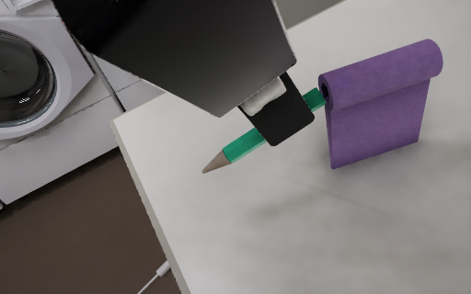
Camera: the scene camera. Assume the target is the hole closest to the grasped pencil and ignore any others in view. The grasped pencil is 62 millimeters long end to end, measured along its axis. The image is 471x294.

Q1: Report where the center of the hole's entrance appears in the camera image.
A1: [325, 92]
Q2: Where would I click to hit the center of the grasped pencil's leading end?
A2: [321, 95]
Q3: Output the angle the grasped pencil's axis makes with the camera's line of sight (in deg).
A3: 85 degrees
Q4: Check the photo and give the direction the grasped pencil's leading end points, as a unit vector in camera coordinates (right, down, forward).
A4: [0.82, -0.53, -0.21]
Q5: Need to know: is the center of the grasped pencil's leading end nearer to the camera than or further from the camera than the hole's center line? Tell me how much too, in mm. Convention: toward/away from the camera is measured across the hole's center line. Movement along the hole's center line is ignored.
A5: 0 mm
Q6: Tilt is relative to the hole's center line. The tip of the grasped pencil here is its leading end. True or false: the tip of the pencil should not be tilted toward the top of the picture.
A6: True
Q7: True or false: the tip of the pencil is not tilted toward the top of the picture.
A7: False
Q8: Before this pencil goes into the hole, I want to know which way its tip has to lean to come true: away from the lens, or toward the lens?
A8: Away from the lens
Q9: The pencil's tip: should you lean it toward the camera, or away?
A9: away
